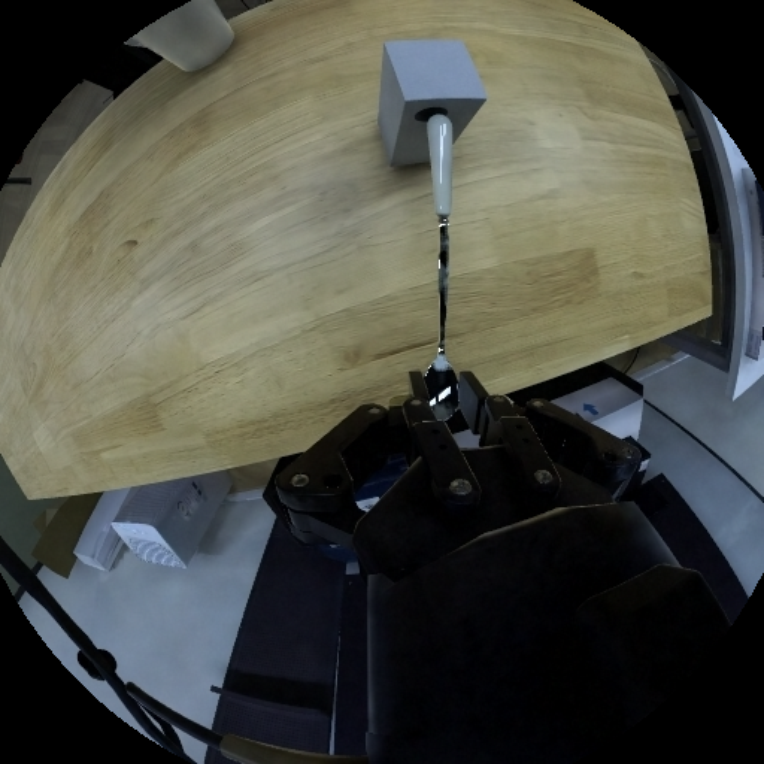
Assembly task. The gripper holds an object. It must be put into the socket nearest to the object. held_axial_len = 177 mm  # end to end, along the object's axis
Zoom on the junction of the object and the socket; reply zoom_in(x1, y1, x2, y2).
zoom_in(360, 60, 510, 210)
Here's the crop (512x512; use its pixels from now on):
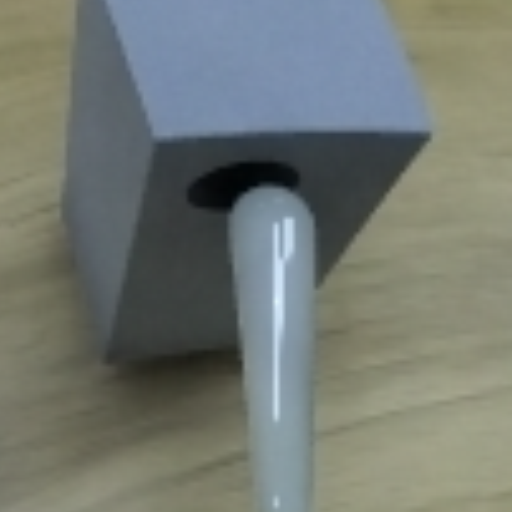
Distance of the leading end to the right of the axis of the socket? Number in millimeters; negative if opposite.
4.0
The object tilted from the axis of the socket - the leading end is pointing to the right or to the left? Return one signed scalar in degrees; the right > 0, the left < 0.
11.4
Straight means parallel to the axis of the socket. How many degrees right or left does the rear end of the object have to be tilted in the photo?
11.4° right.
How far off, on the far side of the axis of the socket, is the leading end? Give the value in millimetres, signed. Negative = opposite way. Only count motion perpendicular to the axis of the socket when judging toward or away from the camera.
-2.0
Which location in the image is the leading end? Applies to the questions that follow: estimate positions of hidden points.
(269, 188)
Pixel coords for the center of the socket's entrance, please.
(243, 186)
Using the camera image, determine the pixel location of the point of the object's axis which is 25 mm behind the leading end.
(277, 318)
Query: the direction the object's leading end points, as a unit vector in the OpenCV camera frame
[-0.02, -0.92, -0.40]
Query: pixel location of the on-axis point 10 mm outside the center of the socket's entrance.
(258, 234)
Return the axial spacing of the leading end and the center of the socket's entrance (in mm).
2.5 mm
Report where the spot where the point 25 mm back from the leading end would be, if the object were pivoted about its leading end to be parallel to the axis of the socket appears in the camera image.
(309, 316)
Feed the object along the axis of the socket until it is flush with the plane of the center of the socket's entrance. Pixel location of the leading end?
(265, 177)
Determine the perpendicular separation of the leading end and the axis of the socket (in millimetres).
4.5 mm
